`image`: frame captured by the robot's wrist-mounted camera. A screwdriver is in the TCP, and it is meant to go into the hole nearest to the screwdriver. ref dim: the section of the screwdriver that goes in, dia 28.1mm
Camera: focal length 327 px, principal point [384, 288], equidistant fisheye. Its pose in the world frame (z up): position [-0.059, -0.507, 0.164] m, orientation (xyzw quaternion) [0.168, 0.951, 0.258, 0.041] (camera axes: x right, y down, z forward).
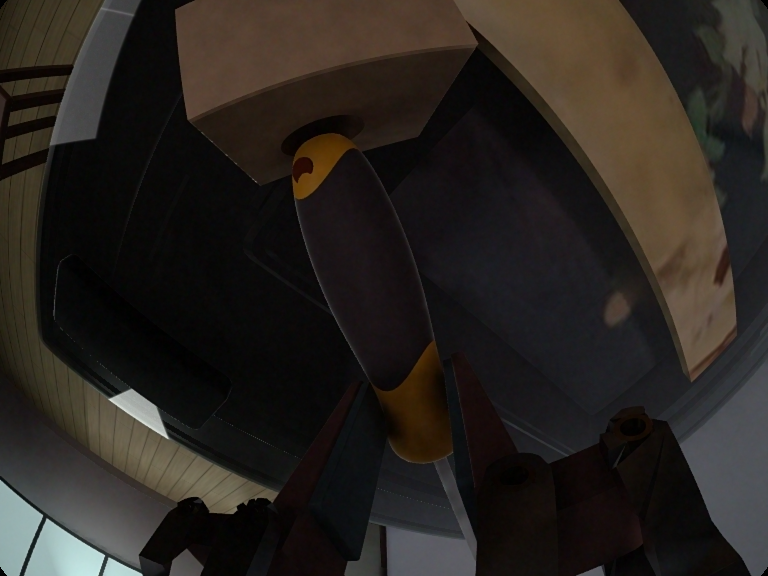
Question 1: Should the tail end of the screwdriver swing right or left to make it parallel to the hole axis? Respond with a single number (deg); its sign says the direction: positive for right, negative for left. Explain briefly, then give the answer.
Leading end at [318, 140]
50 mm back along its center line: [372, 286]
If it were straight, that would be at [367, 287]
The difference has a component of 5.2 px right
At about 3.21 px/mm, that's 5.2 / 3.21 = 1.6 mm
Its tail end leans asin(1.6 / 50) = 2° that way, so its leading end points left
Final answer: -2
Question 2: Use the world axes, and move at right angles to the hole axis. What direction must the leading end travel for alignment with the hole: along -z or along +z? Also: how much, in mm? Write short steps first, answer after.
Move right ≈ 2.0 mm, along [-0.98, 0.08, -0.19]
Move farther from the camera ≈ 1.8 mm, along [0.20, 0.37, -0.91]
z: 2.0 × -0.19 + 1.8 × -0.91 = -2.0 mm
Final answer: 2.0 mm -z
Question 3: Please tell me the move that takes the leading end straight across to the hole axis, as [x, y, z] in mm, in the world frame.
[-1.6, 0.8, -2.0]
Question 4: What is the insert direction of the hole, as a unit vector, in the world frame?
[0.00, -0.93, -0.38]
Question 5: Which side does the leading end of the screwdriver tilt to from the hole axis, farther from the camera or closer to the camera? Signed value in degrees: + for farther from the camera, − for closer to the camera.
1
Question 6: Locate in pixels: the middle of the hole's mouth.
[323, 136]
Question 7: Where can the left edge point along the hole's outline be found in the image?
[281, 151]
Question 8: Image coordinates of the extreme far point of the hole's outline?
[327, 150]
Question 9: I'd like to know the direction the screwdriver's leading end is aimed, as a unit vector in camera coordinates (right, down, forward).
[-0.35, -0.93, -0.11]
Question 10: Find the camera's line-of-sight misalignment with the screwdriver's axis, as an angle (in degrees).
68
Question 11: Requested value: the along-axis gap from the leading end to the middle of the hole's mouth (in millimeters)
1.5
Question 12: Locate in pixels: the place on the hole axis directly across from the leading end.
[324, 140]
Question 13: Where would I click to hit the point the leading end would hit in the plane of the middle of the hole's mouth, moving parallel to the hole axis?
[316, 136]
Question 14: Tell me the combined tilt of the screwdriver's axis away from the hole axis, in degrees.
2
